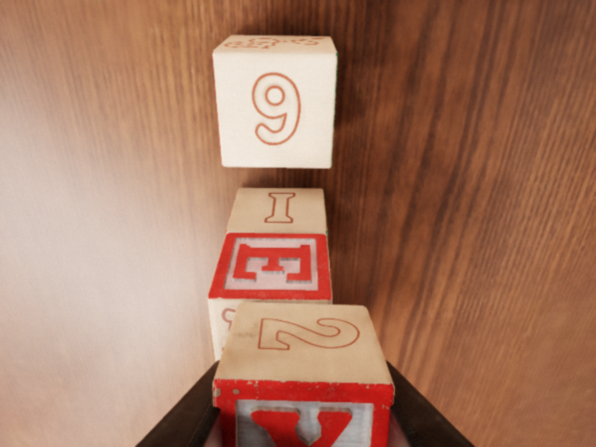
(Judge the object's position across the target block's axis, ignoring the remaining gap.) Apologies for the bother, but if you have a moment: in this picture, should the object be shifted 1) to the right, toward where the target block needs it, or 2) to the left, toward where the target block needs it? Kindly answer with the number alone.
2
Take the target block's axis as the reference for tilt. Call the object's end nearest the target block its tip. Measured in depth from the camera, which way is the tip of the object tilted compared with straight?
Away from the camera
